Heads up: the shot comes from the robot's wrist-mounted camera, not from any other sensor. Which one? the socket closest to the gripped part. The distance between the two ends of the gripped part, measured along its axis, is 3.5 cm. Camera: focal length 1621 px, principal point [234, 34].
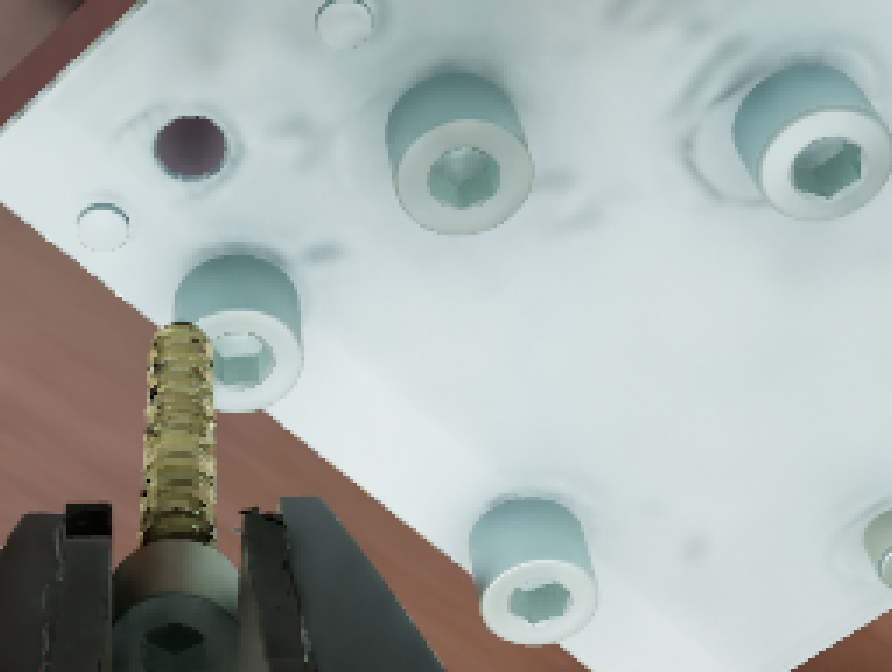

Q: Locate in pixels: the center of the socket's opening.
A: [191, 148]
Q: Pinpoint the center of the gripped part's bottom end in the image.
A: [182, 342]
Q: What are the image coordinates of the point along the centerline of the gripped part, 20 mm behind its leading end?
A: [178, 495]
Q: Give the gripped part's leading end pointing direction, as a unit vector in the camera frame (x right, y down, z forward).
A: [-0.02, -0.32, 0.95]
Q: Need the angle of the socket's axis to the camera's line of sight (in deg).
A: 32
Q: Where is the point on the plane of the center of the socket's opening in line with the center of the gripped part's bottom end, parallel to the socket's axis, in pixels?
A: [186, 146]
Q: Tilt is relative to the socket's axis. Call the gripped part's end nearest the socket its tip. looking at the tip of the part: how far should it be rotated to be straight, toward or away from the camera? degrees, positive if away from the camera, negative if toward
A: -9°
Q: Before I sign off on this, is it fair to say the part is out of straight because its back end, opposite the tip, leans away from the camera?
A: No
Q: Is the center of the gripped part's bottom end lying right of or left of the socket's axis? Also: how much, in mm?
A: 0 mm
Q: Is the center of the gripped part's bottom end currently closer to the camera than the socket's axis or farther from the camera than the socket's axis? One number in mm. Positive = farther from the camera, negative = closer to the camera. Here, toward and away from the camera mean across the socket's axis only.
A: 0
